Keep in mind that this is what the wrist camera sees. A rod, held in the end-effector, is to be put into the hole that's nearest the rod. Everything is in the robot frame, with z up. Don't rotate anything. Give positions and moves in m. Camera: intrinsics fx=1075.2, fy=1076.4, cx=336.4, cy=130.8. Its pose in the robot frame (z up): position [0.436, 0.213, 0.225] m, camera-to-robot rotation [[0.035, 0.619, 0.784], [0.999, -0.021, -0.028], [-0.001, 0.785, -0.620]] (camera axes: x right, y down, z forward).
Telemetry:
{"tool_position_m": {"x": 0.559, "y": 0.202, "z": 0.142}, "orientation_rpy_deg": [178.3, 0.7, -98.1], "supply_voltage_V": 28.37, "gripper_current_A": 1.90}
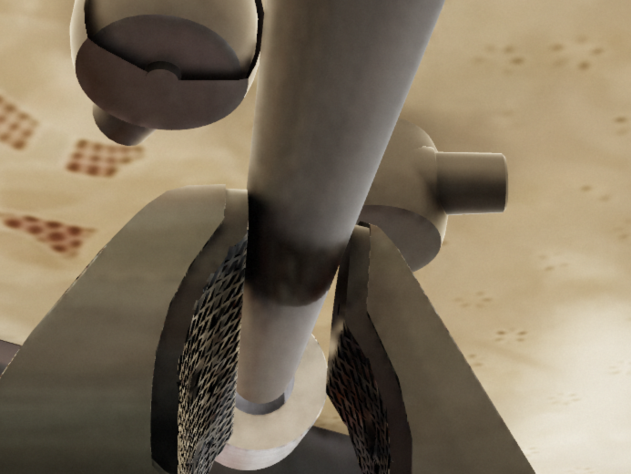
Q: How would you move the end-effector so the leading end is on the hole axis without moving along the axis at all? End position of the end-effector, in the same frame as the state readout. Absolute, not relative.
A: {"x": 0.558, "y": 0.203, "z": 0.140}

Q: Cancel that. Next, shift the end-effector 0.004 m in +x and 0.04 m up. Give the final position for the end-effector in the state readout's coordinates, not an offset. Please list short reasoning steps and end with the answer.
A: Now at {"x": 0.559, "y": 0.202, "z": 0.142}
Move by {"x": 0.004, "y": 0.000, "z": 0.040}
x: 0.559 + 0.004 = 0.563
y: 0.202 + 0.000 = 0.202
z: 0.142 + 0.040 = 0.182
Answer: {"x": 0.563, "y": 0.202, "z": 0.182}
